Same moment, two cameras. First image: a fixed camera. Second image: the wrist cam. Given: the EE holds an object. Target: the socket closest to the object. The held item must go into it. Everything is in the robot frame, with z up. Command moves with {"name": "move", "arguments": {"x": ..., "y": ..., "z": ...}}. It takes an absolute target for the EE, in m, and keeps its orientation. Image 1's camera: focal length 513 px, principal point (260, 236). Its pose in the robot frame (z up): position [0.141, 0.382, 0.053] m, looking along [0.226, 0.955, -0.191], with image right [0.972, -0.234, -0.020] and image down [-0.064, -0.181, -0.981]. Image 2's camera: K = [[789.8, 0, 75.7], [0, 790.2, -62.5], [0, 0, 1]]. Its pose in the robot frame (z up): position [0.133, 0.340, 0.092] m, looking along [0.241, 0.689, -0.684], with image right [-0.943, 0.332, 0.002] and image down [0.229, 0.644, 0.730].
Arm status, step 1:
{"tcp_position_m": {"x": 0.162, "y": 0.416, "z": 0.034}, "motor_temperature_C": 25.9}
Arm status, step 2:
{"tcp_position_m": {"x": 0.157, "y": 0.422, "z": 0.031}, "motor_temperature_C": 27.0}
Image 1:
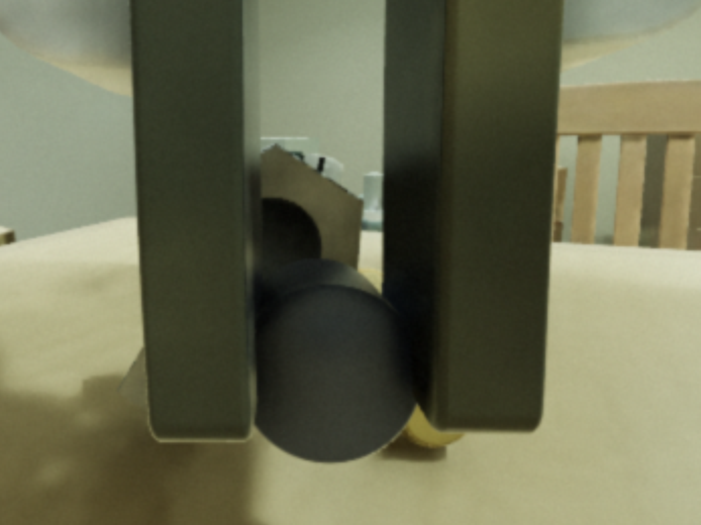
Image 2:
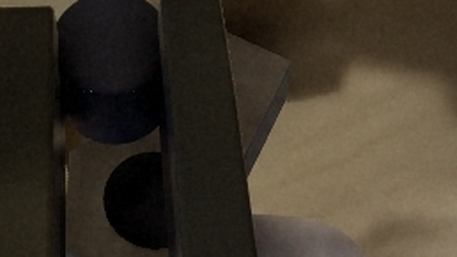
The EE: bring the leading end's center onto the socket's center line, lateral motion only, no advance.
{"name": "move", "arguments": {"x": 0.152, "y": 0.423, "z": 0.034}}
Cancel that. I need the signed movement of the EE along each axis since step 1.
{"x": -0.005, "y": 0.006, "z": -0.003}
